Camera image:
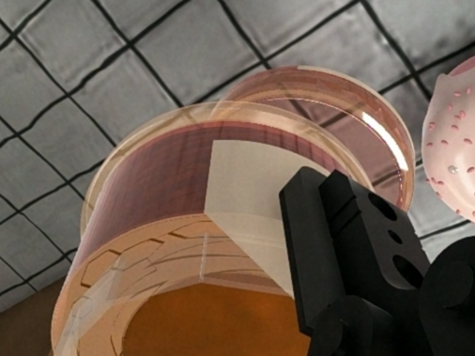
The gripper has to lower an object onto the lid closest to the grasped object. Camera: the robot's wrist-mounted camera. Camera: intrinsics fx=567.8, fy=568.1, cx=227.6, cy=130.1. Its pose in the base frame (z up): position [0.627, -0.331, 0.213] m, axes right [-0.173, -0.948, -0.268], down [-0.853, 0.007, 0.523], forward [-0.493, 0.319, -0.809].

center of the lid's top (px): [297, 186]
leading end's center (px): [232, 231]
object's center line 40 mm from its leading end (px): [225, 338]
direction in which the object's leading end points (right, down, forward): [0.04, -0.45, 0.89]
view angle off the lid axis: 39°
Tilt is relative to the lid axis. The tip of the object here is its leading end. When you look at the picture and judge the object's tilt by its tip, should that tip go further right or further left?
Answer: The tip should go further right.
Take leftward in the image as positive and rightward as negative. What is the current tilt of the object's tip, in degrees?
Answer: 11°
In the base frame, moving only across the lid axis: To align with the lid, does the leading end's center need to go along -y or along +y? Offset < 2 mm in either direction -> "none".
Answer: -y
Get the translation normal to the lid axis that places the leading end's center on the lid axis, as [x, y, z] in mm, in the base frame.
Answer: [-9.9, -12.1, 0.0]
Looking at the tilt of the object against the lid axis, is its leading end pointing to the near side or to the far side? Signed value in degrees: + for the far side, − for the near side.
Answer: 9
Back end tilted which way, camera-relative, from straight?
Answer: Toward the camera.
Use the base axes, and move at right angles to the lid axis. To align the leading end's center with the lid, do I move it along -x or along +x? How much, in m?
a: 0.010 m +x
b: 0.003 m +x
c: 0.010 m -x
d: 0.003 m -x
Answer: c
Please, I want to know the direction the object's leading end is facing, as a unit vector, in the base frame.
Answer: [-0.07, 0.24, -0.97]
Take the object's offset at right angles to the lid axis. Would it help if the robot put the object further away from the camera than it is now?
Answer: Yes
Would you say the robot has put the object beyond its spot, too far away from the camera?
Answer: No
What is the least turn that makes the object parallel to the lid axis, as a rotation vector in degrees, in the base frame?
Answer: [-14, -4, 0]
